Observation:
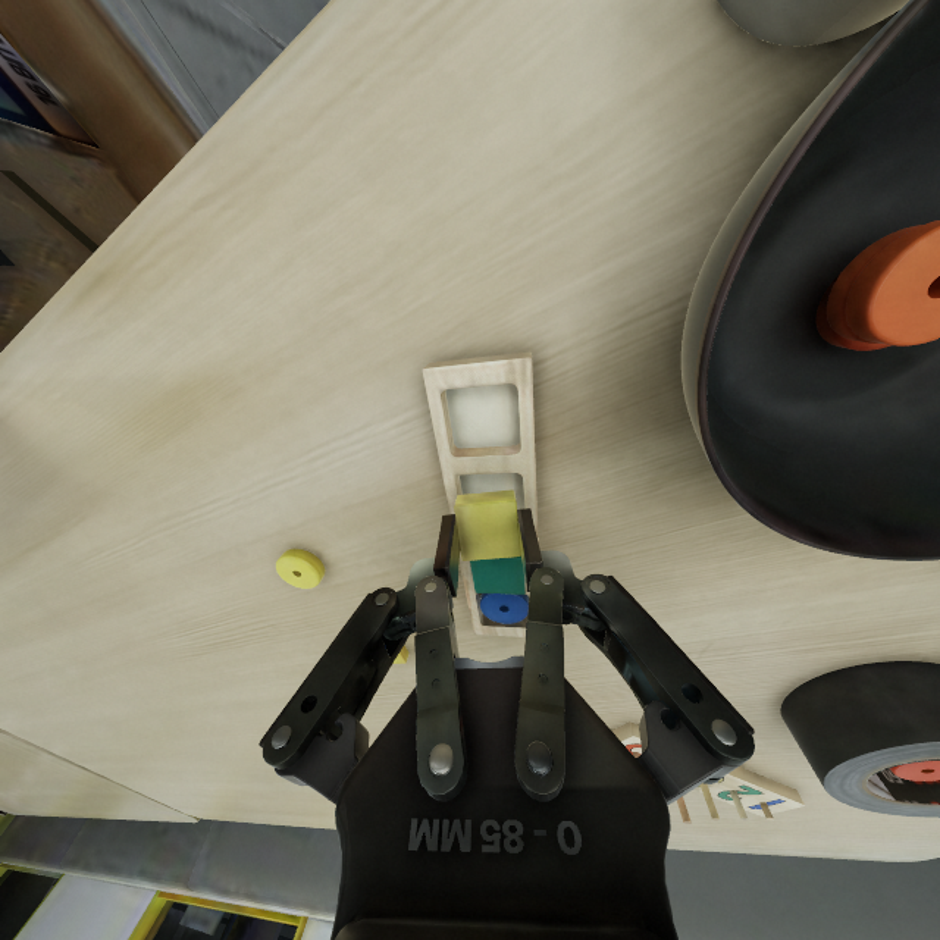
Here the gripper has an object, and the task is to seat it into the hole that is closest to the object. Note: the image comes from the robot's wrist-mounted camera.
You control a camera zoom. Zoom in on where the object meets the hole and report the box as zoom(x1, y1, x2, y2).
zoom(410, 430, 560, 580)
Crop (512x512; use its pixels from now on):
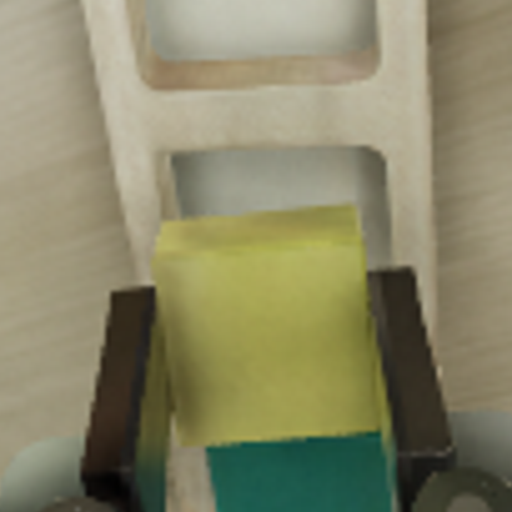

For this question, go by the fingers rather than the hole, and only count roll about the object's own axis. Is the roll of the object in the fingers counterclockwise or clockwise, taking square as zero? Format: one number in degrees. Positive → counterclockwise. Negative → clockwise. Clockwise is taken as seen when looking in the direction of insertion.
1

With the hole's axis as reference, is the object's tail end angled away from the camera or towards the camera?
towards

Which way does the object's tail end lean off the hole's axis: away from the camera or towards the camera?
towards

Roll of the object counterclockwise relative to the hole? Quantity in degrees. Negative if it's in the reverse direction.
1

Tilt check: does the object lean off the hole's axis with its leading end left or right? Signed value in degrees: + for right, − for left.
-3

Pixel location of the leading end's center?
(268, 301)

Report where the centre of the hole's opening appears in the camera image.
(278, 244)

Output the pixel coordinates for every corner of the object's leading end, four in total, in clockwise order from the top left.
(160, 219), (356, 200), (373, 380), (186, 395)

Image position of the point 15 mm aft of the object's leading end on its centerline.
(267, 342)

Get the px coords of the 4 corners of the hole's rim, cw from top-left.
(151, 154), (387, 144), (397, 329), (182, 331)

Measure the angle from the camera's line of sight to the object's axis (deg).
25°

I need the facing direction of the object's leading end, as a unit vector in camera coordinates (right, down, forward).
[0.06, -0.28, 0.96]

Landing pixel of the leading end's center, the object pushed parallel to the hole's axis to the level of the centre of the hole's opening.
(276, 246)
